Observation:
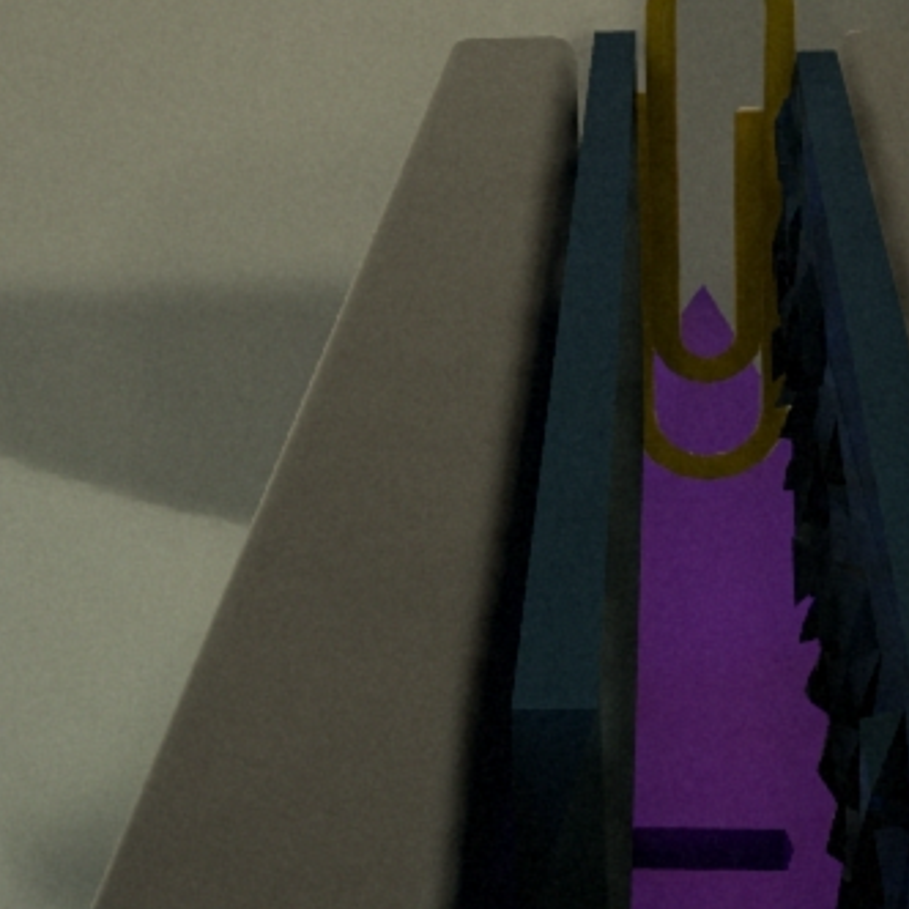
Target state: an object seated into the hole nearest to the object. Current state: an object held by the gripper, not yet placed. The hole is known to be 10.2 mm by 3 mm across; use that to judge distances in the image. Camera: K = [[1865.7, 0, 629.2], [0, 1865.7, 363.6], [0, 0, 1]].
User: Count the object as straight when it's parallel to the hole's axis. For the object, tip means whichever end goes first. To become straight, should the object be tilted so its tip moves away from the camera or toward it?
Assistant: It should be tilted so its tip moves away from the camera.
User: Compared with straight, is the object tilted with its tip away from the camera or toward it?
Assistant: It's tilted with its tip toward the camera.
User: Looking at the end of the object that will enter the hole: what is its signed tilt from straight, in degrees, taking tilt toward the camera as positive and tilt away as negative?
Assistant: 6°
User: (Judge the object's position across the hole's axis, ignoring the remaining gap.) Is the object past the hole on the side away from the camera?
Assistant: Yes
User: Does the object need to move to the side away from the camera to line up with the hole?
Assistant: No
